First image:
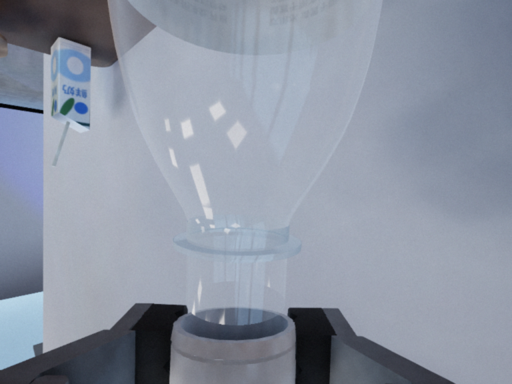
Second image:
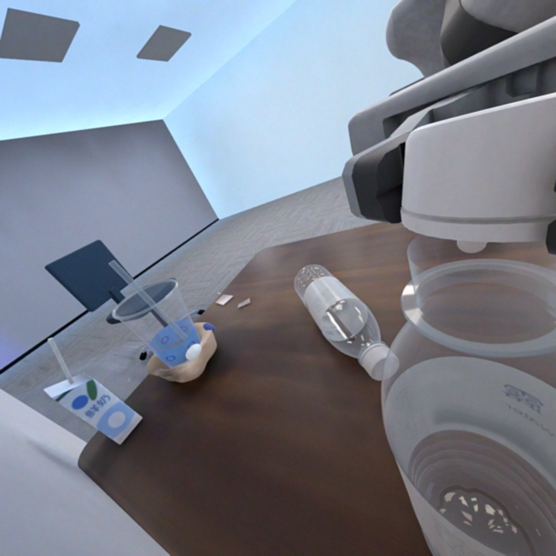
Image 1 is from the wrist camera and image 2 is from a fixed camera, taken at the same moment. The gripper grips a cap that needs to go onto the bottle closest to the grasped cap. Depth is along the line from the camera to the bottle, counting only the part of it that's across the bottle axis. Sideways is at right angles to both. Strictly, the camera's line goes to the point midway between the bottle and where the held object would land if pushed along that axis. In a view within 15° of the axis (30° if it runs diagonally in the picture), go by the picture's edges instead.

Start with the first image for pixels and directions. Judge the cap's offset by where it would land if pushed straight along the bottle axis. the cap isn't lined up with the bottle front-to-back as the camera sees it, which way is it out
forward, toward the camera
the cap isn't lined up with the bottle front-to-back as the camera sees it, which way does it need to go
back, away from the camera
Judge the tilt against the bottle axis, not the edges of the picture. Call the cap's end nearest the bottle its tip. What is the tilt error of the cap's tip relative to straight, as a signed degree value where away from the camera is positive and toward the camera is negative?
+13°
